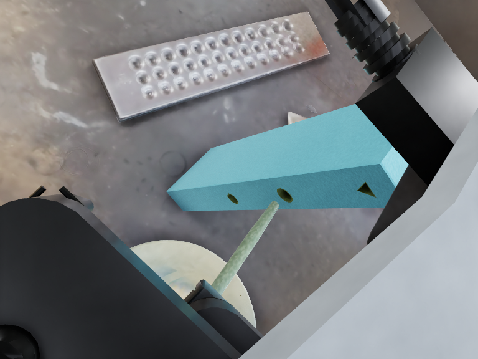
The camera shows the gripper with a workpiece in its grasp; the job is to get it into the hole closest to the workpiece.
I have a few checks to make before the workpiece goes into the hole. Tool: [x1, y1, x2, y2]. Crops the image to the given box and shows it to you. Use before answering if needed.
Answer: [230, 160, 330, 260]
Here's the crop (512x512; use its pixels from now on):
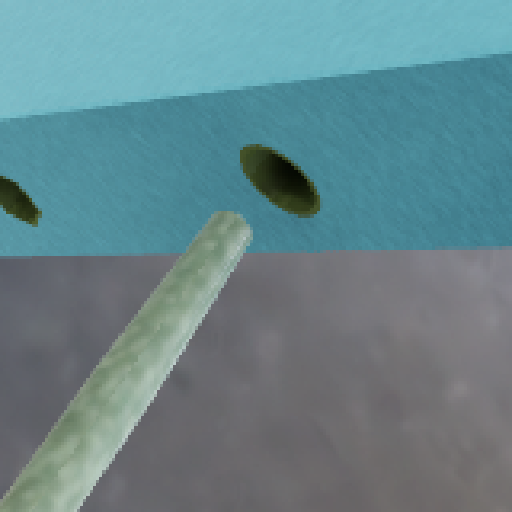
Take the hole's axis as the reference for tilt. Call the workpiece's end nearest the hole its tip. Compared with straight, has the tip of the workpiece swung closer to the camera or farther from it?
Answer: farther
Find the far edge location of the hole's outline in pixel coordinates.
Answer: [267, 195]
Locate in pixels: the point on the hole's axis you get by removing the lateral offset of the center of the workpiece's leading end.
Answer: [243, 223]
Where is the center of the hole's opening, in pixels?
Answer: [279, 180]
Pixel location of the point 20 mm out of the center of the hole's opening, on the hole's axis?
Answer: [142, 342]
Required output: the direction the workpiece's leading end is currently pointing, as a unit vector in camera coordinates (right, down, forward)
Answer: [0.49, -0.59, 0.64]
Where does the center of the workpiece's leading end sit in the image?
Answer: [236, 221]
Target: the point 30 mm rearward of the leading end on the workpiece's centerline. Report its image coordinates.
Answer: [69, 462]
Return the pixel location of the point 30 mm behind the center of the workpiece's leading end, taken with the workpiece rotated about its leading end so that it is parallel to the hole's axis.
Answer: [20, 474]
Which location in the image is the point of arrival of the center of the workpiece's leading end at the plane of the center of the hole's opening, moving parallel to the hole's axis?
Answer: [272, 179]
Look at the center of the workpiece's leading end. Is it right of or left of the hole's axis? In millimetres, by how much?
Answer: Left, 0.6 mm
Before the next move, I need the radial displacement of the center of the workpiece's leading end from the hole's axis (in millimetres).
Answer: 0.9 mm
